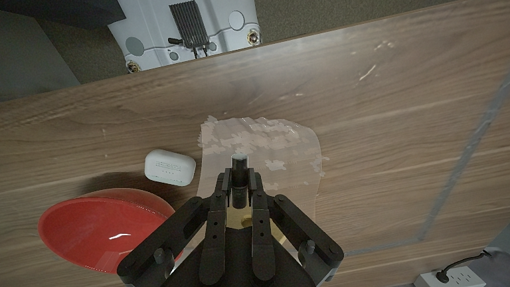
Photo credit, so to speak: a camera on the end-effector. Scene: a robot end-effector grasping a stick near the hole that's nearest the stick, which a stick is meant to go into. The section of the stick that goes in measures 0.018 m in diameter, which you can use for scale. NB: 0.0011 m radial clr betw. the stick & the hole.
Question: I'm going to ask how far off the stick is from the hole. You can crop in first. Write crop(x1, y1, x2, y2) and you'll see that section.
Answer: crop(180, 140, 290, 250)
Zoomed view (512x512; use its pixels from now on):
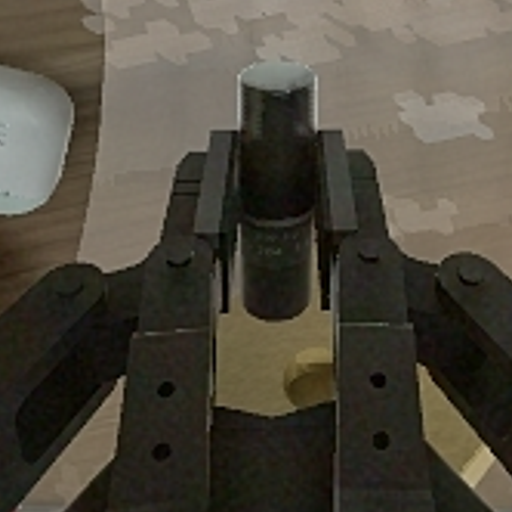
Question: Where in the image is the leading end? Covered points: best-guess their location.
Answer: (276,299)
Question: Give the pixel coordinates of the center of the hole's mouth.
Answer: (318,379)
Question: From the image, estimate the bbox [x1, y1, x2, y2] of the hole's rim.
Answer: [282, 347, 354, 415]
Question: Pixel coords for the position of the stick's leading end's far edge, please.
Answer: (279,275)
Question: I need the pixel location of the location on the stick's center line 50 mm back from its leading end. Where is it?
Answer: (277,120)
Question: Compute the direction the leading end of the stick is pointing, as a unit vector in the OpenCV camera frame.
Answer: [-0.04, 0.95, 0.30]
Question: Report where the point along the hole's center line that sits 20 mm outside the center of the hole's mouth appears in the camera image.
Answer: (322,330)
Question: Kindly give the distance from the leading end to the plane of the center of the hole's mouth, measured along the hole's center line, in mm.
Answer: 31.8 mm
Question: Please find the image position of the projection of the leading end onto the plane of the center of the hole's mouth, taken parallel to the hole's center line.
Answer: (273,380)
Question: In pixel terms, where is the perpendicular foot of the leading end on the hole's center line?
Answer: (325,299)
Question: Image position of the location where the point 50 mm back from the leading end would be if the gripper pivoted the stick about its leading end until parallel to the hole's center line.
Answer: (282,140)
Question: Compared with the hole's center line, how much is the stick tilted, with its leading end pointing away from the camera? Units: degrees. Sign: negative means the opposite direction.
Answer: -10
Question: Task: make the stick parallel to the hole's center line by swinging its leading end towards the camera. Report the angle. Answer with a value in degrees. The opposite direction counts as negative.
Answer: -10
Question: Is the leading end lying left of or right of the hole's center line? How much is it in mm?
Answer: left, 12.6 mm
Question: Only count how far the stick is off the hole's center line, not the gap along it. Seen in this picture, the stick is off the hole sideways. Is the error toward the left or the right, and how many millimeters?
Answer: Toward the left, 12.6 mm
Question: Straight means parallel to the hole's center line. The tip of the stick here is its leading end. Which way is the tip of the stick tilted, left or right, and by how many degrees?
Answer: Right, 2 degrees
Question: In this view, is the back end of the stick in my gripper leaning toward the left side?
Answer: Yes
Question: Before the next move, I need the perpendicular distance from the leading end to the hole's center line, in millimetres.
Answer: 12.6 mm
